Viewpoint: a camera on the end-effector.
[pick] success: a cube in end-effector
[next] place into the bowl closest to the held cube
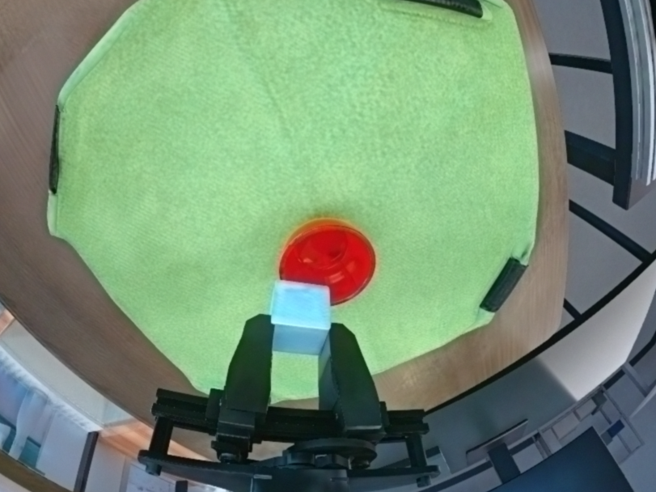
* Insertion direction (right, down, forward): [-0.15, -0.47, 0.87]

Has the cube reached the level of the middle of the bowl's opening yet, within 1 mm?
No
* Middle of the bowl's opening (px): [328, 270]
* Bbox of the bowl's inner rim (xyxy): [284, 230, 371, 303]

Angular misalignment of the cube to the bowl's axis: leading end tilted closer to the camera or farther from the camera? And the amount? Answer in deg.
10° closer

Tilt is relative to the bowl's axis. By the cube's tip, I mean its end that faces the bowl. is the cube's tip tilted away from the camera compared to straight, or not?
no
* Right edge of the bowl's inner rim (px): [371, 259]
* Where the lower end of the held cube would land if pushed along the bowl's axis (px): [296, 286]

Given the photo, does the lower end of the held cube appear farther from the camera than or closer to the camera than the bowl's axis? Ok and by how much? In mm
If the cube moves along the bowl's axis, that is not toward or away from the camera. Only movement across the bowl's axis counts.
6 mm farther

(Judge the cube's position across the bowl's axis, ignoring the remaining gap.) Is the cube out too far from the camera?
Yes

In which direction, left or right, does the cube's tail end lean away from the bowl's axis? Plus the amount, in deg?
10° left

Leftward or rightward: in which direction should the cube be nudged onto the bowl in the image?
Rightward

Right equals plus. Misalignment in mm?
-17 mm
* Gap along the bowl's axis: 9 mm
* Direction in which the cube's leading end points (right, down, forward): [-0.01, -0.64, 0.77]
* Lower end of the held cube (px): [298, 297]
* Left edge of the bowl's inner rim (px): [285, 279]
